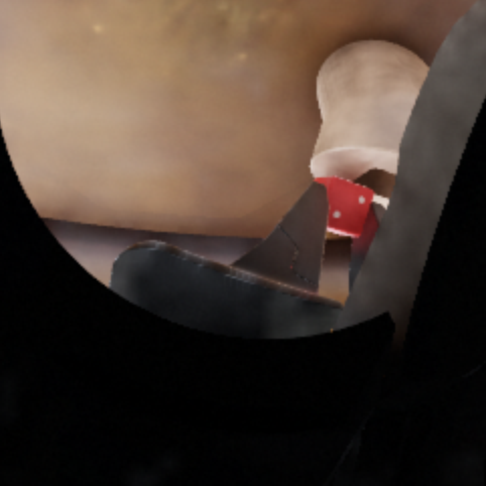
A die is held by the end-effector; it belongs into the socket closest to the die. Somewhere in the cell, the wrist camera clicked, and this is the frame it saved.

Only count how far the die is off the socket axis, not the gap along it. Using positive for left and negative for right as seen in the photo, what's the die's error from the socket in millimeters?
+13 mm
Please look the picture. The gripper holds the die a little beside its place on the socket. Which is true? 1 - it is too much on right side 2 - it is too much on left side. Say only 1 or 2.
2
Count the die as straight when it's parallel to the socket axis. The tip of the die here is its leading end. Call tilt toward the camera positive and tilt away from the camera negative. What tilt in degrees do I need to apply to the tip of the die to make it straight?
-11°
